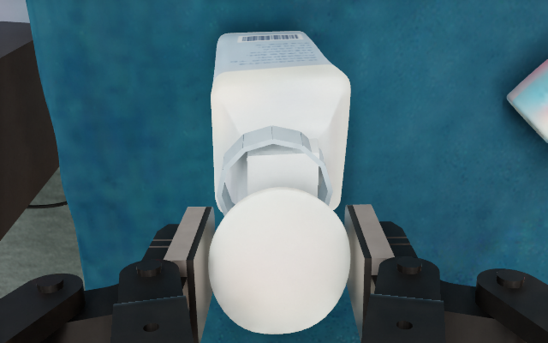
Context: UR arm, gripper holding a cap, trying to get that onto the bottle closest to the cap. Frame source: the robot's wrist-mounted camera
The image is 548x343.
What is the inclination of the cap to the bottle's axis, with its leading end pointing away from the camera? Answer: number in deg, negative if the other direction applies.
22

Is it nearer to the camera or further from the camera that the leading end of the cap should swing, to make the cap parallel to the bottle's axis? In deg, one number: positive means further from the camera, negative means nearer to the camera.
-22
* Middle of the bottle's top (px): (275, 192)
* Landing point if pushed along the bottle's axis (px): (277, 235)
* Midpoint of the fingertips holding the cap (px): (279, 246)

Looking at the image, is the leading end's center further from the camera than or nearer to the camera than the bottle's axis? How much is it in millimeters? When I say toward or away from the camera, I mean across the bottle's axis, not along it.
Further, 14 mm

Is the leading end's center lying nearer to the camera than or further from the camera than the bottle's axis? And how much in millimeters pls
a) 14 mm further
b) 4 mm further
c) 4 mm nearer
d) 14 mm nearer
a
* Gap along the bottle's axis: 11 mm
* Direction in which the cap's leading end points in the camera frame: [0.00, -0.03, 1.00]
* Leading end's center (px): (278, 255)
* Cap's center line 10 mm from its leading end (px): (279, 262)
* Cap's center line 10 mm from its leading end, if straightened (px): (280, 276)
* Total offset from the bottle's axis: 14 mm
